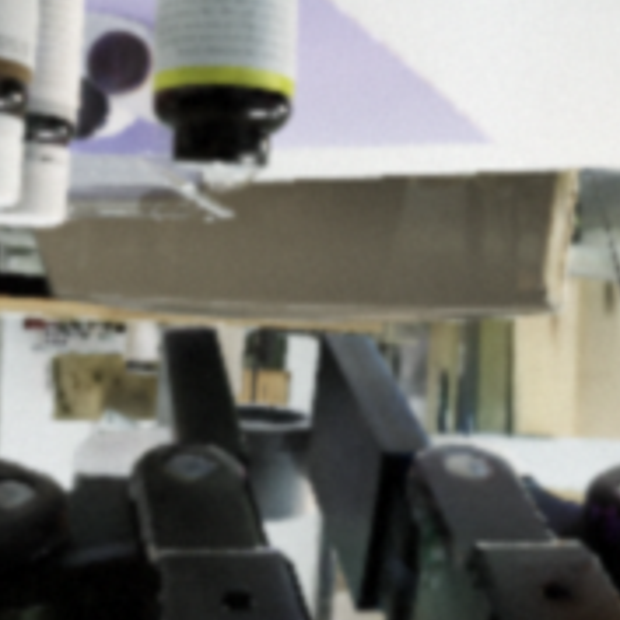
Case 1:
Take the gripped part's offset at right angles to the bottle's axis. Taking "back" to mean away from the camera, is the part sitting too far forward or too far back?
too far forward
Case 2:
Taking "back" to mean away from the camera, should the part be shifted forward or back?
back
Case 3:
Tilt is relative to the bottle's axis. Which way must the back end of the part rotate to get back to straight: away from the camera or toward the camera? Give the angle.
Toward the camera, 6.4°
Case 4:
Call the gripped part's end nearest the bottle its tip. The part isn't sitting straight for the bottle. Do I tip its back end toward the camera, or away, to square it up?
Toward
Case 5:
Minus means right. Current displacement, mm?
-6.5 mm
